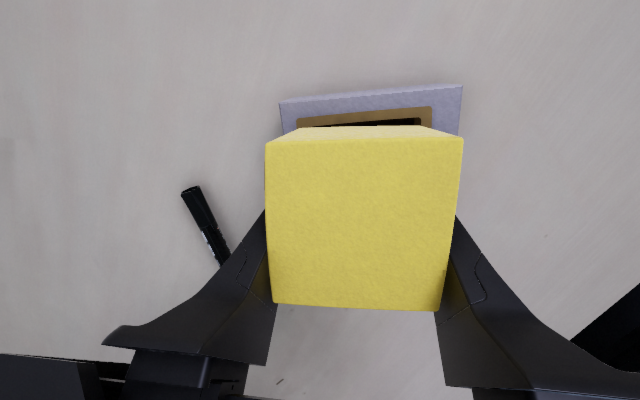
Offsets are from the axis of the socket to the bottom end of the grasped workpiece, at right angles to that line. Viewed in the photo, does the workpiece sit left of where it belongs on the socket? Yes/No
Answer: Yes
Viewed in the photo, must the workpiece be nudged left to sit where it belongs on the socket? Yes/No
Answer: No
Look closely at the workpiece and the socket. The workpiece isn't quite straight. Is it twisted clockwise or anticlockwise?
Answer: clockwise
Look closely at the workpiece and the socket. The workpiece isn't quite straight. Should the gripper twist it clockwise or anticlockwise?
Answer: anticlockwise
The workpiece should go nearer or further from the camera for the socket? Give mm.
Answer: Further, 0.9 mm.
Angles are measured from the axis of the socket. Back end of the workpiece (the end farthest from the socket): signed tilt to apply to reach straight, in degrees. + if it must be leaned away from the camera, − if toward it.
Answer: 5°
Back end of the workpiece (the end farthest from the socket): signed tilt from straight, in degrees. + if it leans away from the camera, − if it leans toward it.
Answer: -5°
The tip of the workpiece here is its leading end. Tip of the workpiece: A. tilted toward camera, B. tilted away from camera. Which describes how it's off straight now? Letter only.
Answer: B
